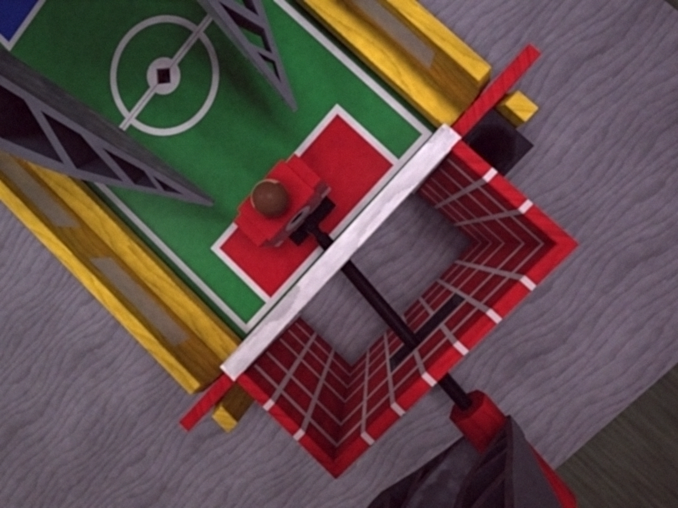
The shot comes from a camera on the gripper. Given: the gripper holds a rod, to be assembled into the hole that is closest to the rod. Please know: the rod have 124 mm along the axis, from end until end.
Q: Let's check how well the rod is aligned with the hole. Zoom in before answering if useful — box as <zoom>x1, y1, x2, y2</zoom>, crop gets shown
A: <zoom>260, 180, 360, 280</zoom>
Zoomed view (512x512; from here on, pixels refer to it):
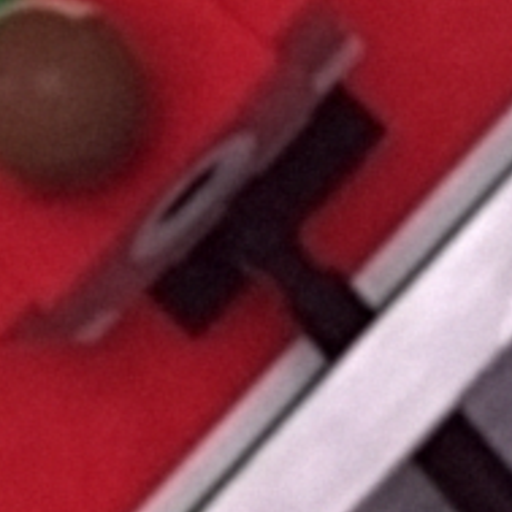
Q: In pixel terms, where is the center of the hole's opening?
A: (192, 197)
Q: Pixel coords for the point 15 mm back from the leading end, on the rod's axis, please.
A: (372, 361)
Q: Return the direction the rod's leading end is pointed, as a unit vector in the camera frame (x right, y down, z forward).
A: [-0.65, -0.75, 0.13]
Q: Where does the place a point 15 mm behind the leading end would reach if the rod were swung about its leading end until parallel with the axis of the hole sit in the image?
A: (388, 347)
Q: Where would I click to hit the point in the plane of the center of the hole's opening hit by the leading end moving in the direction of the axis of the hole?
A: (214, 184)
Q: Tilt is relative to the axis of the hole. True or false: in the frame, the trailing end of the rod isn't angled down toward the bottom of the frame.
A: False
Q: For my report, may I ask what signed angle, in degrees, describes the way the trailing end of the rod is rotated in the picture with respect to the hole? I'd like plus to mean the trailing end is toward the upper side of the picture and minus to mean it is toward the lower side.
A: -5.9°
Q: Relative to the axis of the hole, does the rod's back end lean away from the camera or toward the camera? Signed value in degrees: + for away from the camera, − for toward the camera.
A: -4.7
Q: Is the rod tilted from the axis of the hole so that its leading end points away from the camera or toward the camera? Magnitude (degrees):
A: away, 4.7°
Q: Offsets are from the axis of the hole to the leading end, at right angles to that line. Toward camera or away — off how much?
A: 2.3 mm away from the camera.
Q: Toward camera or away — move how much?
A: 2.3 mm toward the camera.
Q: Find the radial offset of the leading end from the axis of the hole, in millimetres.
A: 2.9 mm
